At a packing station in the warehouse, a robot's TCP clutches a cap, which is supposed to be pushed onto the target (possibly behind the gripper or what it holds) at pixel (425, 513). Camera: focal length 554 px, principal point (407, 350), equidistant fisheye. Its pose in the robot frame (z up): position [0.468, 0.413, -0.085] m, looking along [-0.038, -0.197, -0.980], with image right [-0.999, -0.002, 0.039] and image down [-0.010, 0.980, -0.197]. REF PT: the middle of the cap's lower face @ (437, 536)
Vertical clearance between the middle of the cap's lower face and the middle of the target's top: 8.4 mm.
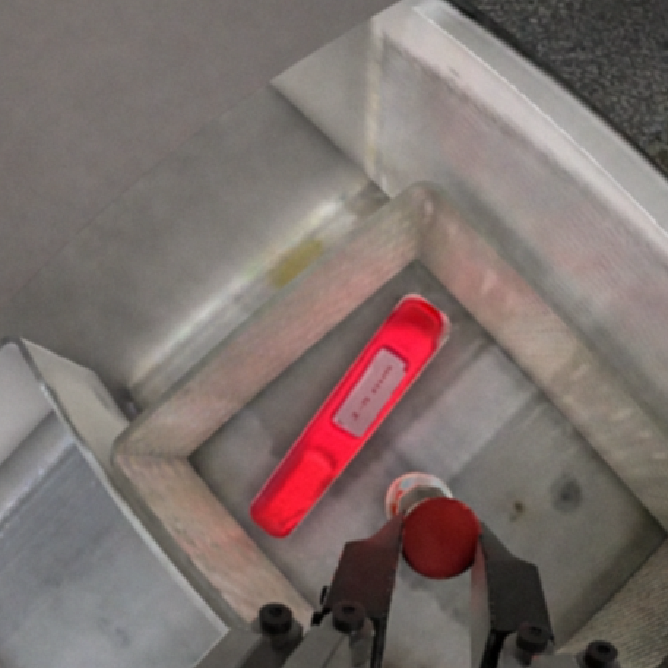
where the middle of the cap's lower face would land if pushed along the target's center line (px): (435, 532)
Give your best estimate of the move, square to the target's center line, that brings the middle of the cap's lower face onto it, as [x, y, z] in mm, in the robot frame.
[3.1, -6.1, 0.0]
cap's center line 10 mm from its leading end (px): (440, 538)
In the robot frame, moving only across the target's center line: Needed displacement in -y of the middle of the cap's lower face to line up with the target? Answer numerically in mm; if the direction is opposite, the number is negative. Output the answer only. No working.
6
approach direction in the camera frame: [-0.04, 0.20, 0.98]
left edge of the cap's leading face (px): (398, 536)
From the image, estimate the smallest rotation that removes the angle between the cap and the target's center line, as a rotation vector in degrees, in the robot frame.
[-4, -1, 0]
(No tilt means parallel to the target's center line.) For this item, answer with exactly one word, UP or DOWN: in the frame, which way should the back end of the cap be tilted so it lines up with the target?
DOWN
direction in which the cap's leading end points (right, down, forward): [-0.02, 0.26, 0.97]
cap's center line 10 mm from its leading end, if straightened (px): (440, 540)
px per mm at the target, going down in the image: 3.2
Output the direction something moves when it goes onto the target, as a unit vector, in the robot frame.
[0.00, 0.00, -1.00]
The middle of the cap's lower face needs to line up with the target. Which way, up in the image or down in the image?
up
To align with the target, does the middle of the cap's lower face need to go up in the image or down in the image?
up
